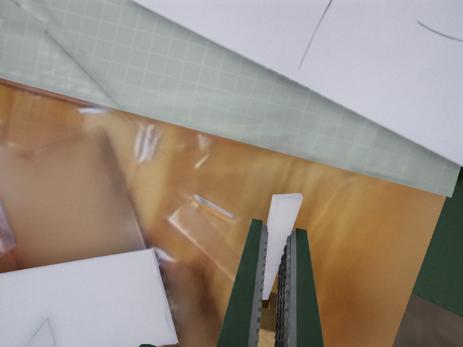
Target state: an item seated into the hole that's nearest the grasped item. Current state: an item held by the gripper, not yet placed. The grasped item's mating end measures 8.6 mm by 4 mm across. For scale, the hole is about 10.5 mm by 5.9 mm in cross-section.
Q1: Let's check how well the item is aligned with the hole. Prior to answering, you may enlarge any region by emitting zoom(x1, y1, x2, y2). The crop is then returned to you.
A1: zoom(220, 210, 320, 310)
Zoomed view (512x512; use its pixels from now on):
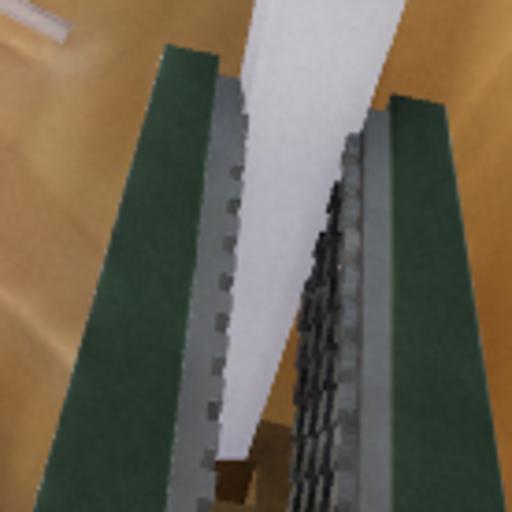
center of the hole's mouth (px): x=199, y=470
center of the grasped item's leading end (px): x=207, y=446
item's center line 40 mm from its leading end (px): x=301, y=89
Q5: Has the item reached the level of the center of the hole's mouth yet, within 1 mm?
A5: yes
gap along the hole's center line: 0.8 mm
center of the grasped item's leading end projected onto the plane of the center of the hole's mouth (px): x=205, y=452
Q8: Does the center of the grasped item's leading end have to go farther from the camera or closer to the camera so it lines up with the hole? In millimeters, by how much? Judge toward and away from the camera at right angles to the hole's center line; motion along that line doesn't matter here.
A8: closer, 2.5 mm
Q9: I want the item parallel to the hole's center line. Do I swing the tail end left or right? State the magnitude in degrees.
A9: right, 1 deg
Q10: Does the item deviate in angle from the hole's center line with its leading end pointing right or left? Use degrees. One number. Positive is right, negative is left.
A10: 1
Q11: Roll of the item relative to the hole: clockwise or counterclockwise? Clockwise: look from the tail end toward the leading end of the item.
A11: counterclockwise
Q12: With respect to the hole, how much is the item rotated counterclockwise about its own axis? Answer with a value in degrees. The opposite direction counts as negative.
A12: 14
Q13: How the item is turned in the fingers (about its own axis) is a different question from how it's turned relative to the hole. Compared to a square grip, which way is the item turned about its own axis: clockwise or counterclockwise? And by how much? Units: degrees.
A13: counterclockwise, 14 deg
